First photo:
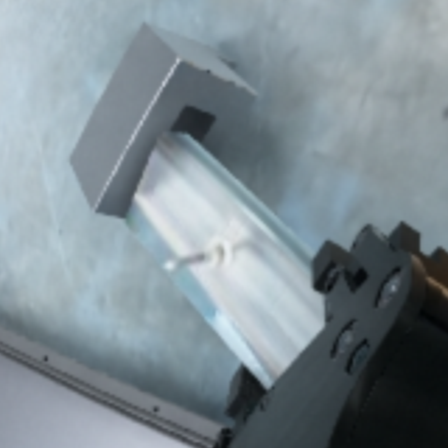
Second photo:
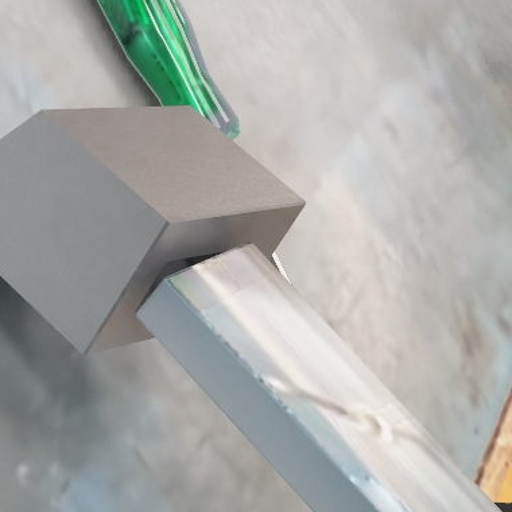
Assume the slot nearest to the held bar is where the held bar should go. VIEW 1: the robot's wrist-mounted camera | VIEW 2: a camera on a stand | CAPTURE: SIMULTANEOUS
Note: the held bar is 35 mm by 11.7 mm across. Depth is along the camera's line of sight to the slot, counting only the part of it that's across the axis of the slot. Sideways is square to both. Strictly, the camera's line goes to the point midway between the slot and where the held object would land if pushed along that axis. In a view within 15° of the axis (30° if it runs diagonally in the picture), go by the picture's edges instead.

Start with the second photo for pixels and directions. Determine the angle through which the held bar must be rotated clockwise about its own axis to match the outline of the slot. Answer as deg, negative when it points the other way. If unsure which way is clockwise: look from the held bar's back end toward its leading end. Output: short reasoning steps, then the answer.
Across its leading end, its midline runs from (177, 293) to (208, 254)
Matched to the slot, that would run from (175, 293) to (209, 254)
So it's rolled about 6° counterclockwise
Answer: +6
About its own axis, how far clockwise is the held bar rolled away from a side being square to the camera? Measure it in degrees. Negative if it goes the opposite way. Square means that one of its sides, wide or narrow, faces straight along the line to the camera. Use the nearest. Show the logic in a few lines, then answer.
Across its leading end, its midline runs from (177, 293) to (208, 254)
Square to the camera, that would run from (171, 293) to (213, 254)
So it's rolled about 31° counterclockwise
Answer: -31
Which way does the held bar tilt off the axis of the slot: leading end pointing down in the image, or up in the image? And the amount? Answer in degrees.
6° up
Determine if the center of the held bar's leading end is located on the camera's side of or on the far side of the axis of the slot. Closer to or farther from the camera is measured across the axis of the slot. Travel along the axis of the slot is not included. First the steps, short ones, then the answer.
The second photo: leading end at (192, 274), slot at (196, 278)
The first photo: leading end at (154, 177), slot at (173, 156)
Let g be the gap along the axis, d the offset away from the second photo's camera, and s the offset downward in the second photo
s ≈ -0.1 mm
In the second photo it looks -1.2 mm out along the axis: 0.94 g + 0.34 d = -1.2
In the first photo it looks -9.2 mm across the axis (right is positive): 1.0 d + 0.08 s = -9.2
Solving: g = 2.0 mm, d = -9.2 mm
Answer: Camera's side
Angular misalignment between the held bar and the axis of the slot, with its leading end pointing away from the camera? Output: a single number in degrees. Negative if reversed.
-6
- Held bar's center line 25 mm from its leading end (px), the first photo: (192, 218)
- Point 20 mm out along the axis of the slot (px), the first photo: (196, 188)
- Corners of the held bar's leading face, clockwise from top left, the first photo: (160, 128), (189, 133), (149, 221), (121, 220)
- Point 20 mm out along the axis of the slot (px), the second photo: (265, 339)
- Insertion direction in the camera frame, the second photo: [-0.68, -0.61, 0.42]
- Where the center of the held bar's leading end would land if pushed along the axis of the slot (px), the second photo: (185, 267)
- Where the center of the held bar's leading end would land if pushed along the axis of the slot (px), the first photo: (152, 174)
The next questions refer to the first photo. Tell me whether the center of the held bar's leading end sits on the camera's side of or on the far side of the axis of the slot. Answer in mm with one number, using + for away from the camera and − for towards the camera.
+1.0
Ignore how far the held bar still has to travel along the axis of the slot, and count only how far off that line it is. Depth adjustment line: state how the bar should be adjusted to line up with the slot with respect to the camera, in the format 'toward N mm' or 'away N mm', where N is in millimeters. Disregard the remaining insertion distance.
toward 1.0 mm
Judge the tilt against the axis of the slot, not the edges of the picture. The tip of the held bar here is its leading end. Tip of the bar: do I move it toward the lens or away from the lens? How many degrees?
Away from the lens, 5°
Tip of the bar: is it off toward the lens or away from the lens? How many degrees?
Toward the lens, 5°
